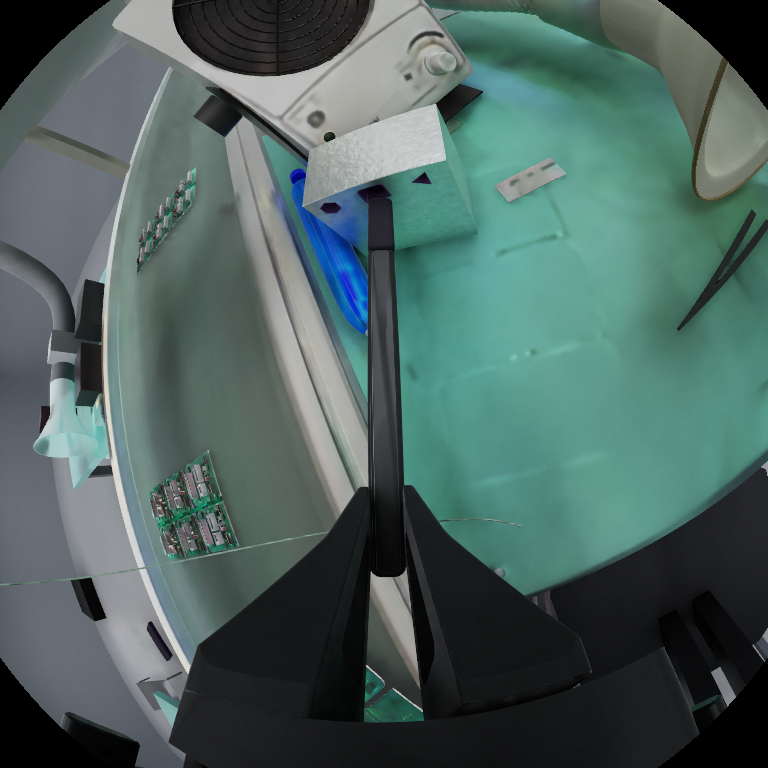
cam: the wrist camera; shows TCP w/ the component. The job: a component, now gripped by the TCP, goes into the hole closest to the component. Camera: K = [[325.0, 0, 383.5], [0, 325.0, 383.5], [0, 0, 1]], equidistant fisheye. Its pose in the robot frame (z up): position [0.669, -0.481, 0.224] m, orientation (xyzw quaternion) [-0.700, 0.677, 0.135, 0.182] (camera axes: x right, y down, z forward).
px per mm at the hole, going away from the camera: 1.1
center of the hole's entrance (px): (373, 193)
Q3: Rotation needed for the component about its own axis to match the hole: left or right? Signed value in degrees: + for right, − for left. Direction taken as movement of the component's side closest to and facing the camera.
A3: -25
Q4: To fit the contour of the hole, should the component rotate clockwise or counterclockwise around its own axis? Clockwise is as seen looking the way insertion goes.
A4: counterclockwise
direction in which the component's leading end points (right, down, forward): [-0.02, -0.94, 0.33]
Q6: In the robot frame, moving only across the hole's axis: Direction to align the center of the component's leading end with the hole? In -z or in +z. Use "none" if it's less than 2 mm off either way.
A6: +z
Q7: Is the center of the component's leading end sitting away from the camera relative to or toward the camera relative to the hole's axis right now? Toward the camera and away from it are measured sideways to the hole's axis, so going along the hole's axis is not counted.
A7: away
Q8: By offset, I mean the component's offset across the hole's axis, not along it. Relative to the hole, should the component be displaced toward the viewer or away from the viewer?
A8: Toward the viewer
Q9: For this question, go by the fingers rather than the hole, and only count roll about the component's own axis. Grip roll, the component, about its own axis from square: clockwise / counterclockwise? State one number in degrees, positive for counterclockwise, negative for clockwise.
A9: 0
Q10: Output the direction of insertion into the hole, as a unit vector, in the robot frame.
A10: [1.00, 0.07, 0.00]
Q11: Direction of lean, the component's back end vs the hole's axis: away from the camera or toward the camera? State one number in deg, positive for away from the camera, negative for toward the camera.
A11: -14
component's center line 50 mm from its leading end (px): (381, 273)
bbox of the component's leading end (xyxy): [369, 196, 391, 210]
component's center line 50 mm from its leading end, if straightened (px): (381, 287)
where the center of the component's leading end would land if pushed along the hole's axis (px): (380, 198)
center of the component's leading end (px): (380, 203)
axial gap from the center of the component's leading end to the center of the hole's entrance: 3.6 mm
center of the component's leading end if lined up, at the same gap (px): (373, 198)
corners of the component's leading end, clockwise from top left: (369, 197), (391, 196), (391, 210), (369, 210)
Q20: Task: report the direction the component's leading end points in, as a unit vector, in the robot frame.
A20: [0.96, 0.18, -0.22]
